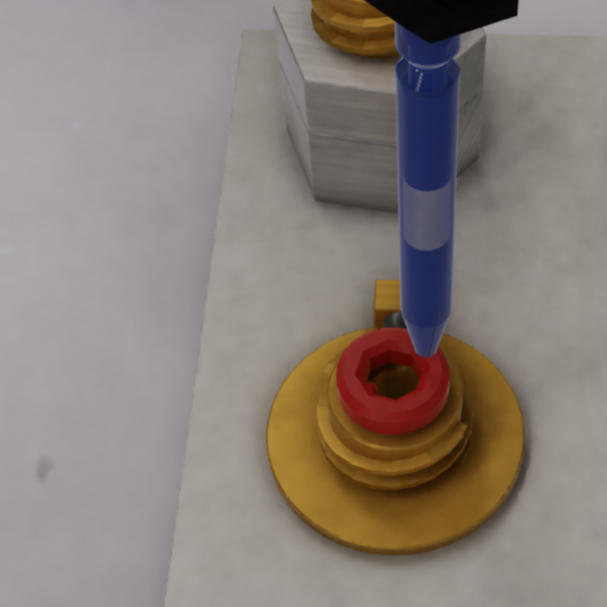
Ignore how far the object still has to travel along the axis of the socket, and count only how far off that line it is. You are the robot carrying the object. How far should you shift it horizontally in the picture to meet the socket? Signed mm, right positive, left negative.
-5.2 mm
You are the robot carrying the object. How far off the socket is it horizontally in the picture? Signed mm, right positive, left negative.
+5.2 mm
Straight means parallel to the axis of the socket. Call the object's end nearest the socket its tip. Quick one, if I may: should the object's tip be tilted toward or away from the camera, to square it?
Away
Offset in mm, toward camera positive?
-1.5 mm
